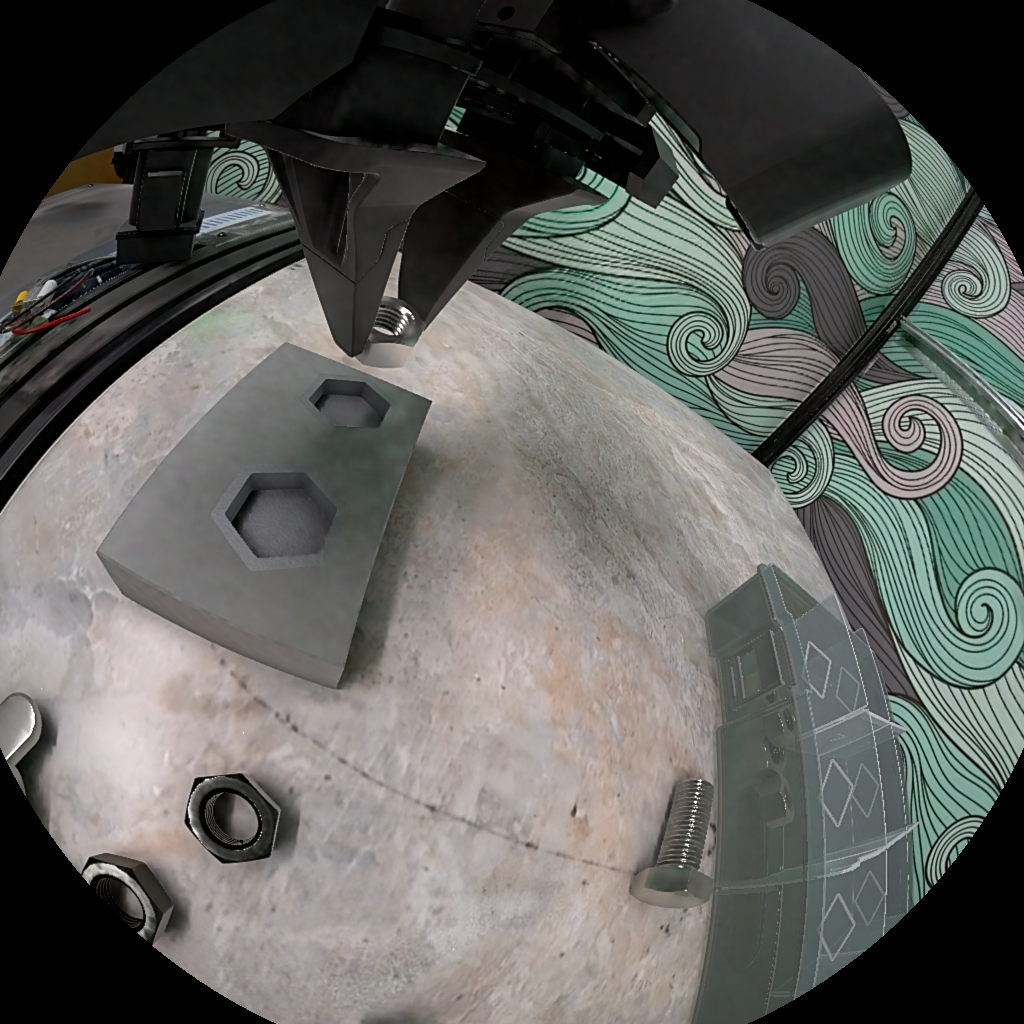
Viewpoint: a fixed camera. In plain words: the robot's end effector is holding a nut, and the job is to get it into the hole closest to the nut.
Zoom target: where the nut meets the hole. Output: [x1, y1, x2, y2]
[270, 280, 450, 460]
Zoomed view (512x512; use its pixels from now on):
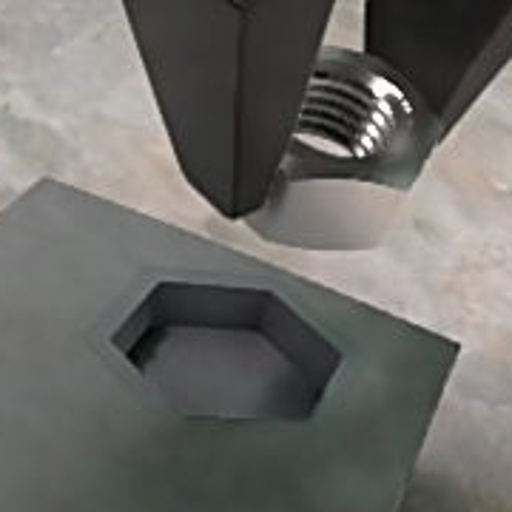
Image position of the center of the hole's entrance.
(229, 346)
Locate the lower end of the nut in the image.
(308, 181)
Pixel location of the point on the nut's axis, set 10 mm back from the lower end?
(333, 121)
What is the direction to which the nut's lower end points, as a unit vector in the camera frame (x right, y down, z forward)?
[-0.53, 0.37, 0.76]
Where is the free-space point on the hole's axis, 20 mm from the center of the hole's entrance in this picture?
(270, 216)
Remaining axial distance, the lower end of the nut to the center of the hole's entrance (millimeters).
23.5 mm
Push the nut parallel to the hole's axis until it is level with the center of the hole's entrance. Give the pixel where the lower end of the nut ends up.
(257, 332)
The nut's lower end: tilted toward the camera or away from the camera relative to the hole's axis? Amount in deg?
15° away
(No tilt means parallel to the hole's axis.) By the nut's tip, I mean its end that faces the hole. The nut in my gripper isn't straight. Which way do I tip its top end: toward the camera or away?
Away from the camera.
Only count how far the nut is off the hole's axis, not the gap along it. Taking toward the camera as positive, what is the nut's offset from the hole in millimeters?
-4.7 mm
